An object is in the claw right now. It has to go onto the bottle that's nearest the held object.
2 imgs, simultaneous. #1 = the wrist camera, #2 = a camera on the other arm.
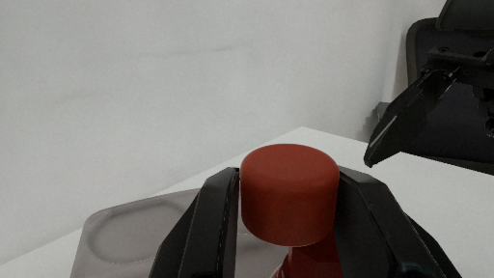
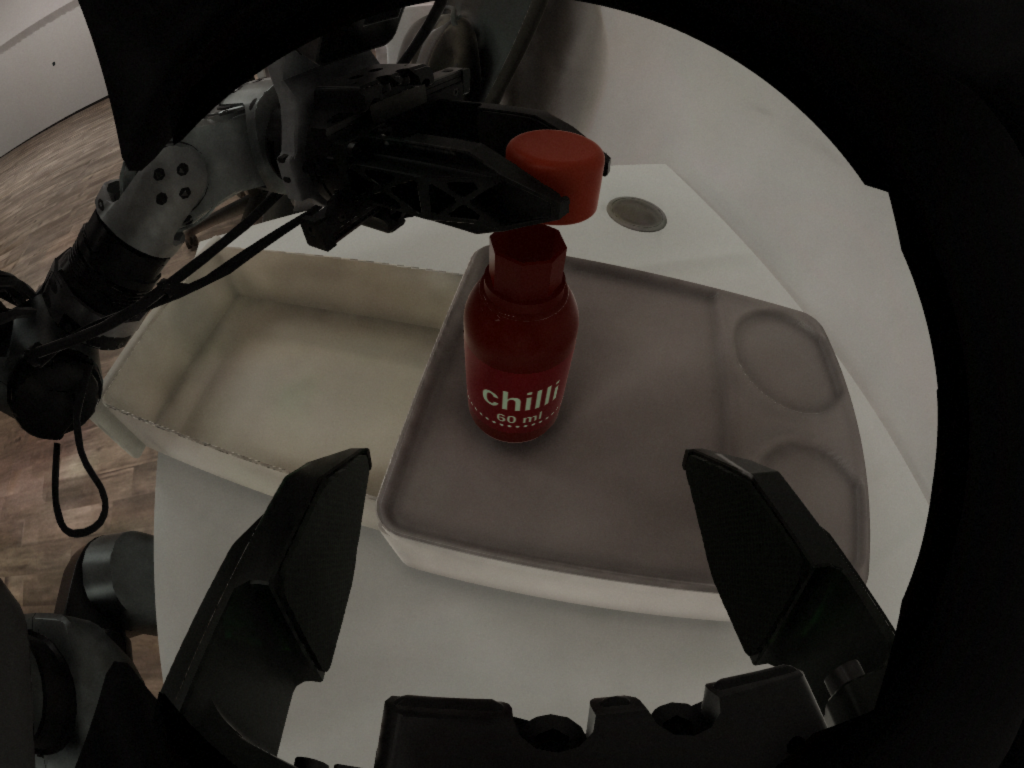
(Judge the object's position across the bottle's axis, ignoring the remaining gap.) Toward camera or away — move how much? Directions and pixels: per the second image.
12.4 mm toward the camera.
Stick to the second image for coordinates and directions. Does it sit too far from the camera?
Yes.
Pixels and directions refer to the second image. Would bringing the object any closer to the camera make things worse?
No
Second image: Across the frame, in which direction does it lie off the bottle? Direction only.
right
